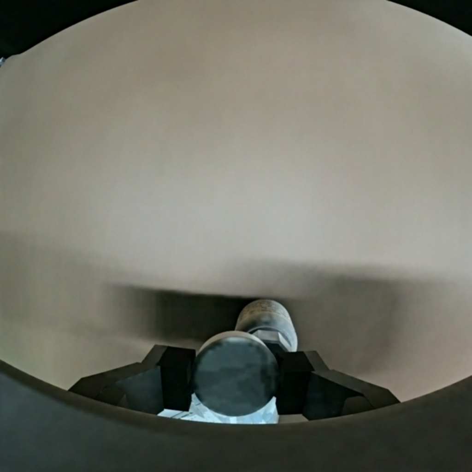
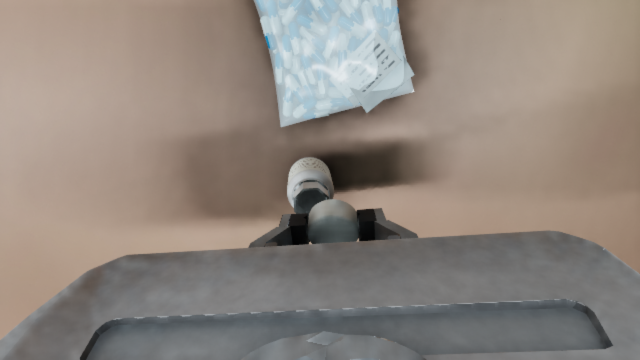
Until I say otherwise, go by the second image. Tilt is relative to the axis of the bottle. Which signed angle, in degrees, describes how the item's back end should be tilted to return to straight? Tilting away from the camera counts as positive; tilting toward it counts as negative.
-14°
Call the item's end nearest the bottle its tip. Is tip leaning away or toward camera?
toward
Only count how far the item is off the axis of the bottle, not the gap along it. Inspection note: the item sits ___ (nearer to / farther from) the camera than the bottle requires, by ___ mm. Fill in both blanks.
Farther from, 5 mm
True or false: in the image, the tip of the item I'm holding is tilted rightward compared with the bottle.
True
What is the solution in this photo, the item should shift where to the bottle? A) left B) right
A
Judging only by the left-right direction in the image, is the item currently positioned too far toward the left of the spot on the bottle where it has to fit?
No
